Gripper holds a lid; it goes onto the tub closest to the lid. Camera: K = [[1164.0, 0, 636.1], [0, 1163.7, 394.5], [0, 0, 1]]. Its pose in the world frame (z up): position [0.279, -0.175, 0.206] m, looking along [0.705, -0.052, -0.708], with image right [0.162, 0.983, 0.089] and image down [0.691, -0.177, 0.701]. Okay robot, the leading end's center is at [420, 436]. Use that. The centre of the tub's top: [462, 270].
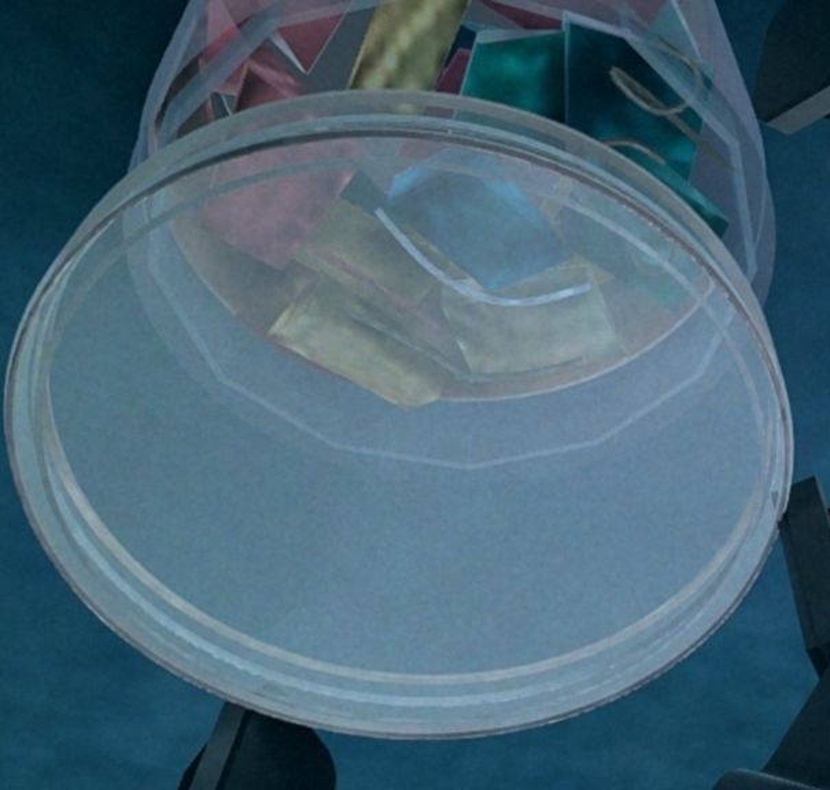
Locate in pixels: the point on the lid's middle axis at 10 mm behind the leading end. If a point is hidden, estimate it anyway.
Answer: [413, 483]
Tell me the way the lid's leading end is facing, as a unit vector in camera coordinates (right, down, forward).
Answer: [-0.06, -0.58, 0.81]
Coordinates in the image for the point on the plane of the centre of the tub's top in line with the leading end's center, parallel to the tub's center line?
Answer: [428, 297]
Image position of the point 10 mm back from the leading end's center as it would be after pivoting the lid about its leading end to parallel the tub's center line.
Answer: [417, 491]
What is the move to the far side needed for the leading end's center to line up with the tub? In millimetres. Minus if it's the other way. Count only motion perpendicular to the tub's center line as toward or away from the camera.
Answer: -5.8
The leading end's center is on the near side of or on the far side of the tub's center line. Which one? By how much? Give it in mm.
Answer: 5.8 mm to the far side
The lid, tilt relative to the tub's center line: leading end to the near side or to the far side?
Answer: far side
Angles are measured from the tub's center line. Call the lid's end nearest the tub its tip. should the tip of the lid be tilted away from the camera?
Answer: no
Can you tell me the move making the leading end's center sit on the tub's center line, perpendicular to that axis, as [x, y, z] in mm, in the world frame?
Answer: [-4.0, 6.4, 0.0]
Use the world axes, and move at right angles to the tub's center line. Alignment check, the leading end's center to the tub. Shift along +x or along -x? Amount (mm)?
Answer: 4.0 mm -x
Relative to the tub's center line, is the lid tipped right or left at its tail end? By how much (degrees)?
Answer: 3° left
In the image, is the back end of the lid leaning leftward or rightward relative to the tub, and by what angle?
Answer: Leftward, 3°
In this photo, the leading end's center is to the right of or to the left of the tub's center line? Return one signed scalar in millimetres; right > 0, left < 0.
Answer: -4.9
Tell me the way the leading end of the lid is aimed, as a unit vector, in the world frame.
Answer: [0.16, 0.00, -0.99]
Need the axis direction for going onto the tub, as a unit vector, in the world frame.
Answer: [0.00, 0.00, -1.00]
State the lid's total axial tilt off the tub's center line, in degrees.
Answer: 9
